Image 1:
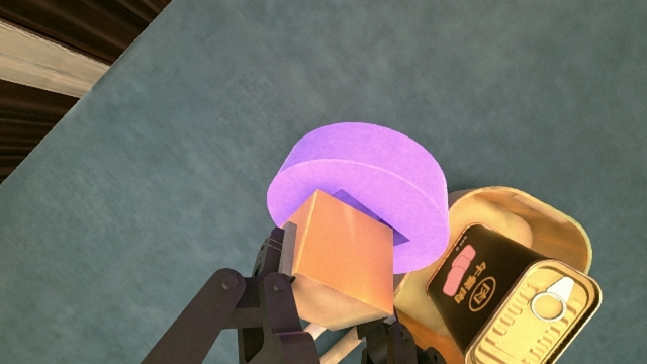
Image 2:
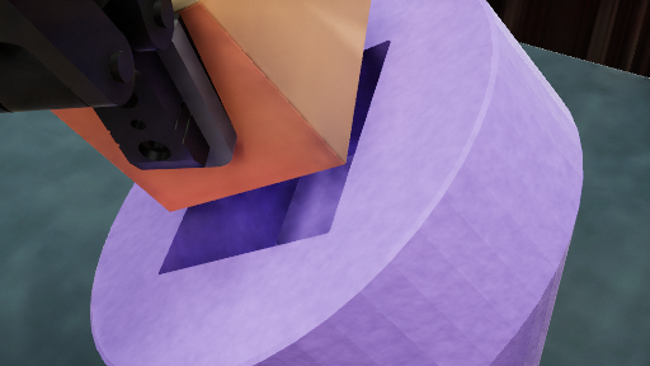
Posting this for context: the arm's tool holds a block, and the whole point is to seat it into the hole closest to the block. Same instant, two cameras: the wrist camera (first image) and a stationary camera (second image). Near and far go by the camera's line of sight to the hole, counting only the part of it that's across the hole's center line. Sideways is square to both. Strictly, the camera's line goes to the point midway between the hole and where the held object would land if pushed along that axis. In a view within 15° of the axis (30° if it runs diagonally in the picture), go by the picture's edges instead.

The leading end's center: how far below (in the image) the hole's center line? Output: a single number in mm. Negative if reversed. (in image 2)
-9.5

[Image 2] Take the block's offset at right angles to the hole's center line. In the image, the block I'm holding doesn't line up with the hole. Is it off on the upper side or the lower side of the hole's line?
upper

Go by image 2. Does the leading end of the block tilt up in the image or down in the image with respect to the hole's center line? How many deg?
0 deg

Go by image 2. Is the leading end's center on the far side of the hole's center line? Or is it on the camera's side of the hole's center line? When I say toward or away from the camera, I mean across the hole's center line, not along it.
far side

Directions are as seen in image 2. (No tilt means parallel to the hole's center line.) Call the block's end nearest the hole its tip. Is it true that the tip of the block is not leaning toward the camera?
Yes

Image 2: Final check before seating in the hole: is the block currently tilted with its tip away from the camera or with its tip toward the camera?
It is tilted with its tip 8° away from the camera.

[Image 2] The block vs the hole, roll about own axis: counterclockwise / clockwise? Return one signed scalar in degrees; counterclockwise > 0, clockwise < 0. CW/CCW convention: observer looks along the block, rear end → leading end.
4

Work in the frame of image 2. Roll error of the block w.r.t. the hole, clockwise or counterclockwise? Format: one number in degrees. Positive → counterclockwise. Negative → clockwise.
4
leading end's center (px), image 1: [333, 228]
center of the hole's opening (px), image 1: [349, 229]
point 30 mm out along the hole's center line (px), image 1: [337, 271]
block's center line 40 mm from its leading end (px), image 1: [323, 291]
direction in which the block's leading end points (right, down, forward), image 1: [0.15, -0.70, 0.70]
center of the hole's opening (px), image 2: [274, 159]
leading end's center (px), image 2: [273, 100]
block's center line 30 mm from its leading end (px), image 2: [191, 18]
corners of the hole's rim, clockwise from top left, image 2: [233, 103], [393, 38], [329, 232], [155, 279]
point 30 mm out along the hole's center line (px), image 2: [186, 73]
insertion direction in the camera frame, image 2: [0.61, 0.61, 0.51]
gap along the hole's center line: 7.1 mm
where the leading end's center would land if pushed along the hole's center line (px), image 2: [291, 119]
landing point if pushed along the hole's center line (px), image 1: [336, 219]

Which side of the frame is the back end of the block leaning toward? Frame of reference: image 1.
Right

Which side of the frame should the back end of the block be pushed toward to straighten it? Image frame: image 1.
Left
